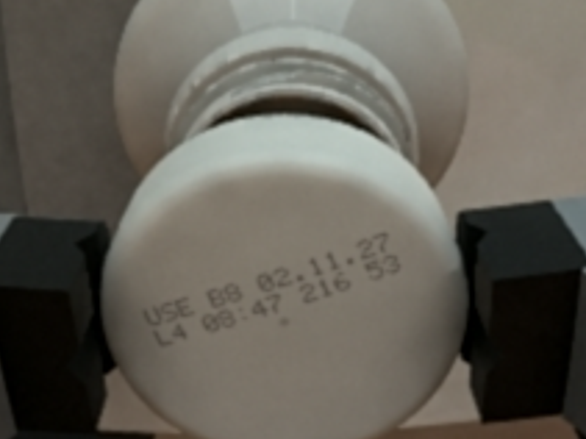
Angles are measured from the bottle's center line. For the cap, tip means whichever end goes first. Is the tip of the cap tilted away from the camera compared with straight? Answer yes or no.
yes

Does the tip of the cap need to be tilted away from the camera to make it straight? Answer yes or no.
no

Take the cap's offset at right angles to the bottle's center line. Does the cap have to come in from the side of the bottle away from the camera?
No

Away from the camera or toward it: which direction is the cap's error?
Toward the camera.

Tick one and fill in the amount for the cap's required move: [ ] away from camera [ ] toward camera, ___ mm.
Away from camera, 1.8 mm
